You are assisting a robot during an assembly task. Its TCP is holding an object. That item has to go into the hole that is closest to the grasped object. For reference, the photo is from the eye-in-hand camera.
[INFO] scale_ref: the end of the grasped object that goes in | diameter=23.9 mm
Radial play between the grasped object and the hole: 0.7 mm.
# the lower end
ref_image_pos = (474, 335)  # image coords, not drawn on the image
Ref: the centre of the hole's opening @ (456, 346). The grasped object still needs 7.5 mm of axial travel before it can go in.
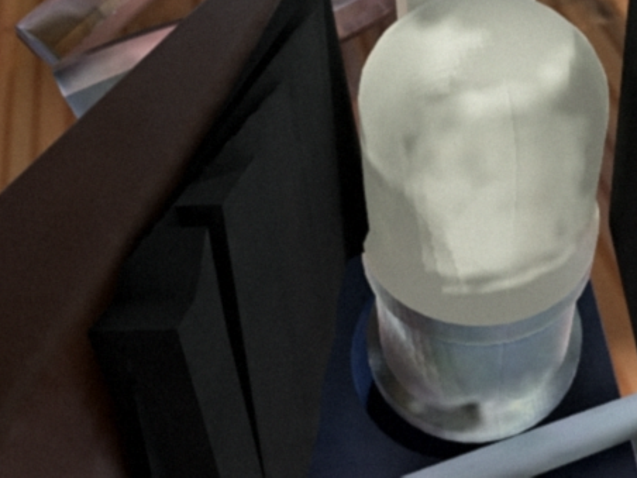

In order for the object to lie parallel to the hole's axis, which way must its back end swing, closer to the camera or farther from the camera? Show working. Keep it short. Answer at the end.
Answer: Lower end at (474, 335)
30 mm back along its center line: (482, 147)
If it were straight, that would be at (485, 193)
The difference has a component of 48.5 px farther from the camera
At about 9.72 px/mm, that's 48.5 / 9.72 = 5.0 mm
Its back end leans asin(5.0 / 30) = 10° that way, so its lower end points closer to the camera
Answer: closer
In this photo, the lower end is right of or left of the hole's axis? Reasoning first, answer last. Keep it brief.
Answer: Lower end at (474, 335), hole at (456, 346)
Gap along the axis ≈ 7.5 mm
Pushed straight in, it lands at (472, 360)
Its miss has a component of 17.1 px right
Scale that way ≈ 8.21 px/mm
Offset = 17.1 / 8.21 = 2.1 mm
Answer: right
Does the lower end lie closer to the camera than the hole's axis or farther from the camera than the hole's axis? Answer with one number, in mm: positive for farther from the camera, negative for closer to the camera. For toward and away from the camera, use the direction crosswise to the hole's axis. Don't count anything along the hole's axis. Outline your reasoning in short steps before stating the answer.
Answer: Lower end at (474, 335), hole at (456, 346)
Gap along the axis ≈ 7.5 mm
Pushed straight in, it lands at (472, 360)
Its miss has a component of 12.9 px closer to the camera
Scale that way ≈ 8.2 px/mm
Offset = 12.9 / 8.2 = 1.6 mm
Answer: -1.6
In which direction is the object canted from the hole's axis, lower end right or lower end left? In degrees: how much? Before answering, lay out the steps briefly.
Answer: Lower end at (474, 335)
30 mm back along its center line: (482, 147)
If it were straight, that would be at (485, 193)
The difference has a component of 5.0 px left
At about 11.61 px/mm, that's 5.0 / 11.61 = 0.4 mm
Its back end leans asin(0.4 / 30) = 1° that way, so its lower end points right
Answer: right, 1 degree
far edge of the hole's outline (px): (462, 252)
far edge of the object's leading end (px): (478, 249)
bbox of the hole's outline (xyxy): [351, 252, 558, 459]
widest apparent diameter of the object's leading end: 212 px
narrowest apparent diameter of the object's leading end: 191 px
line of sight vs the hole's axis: 21 degrees
